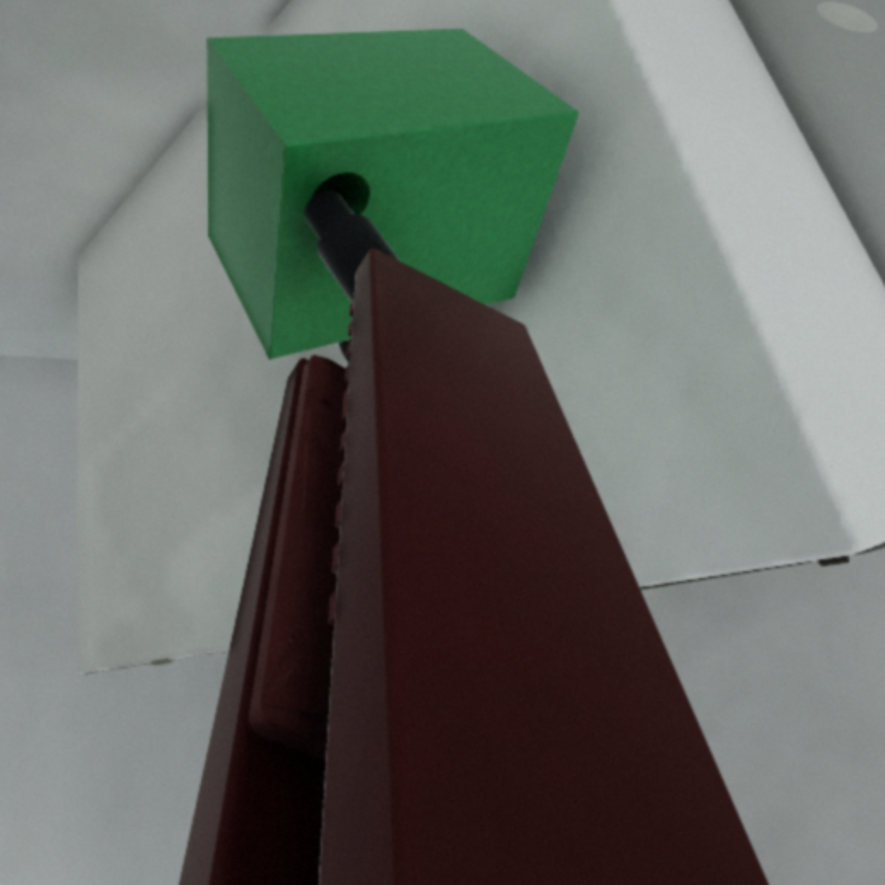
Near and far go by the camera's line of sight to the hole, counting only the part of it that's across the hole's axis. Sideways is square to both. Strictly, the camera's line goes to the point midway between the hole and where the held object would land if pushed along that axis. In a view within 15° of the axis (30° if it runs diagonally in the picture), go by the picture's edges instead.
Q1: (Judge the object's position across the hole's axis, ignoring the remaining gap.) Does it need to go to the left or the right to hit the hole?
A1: right
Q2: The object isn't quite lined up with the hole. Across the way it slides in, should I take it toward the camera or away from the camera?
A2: away
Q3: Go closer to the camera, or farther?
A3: Farther.
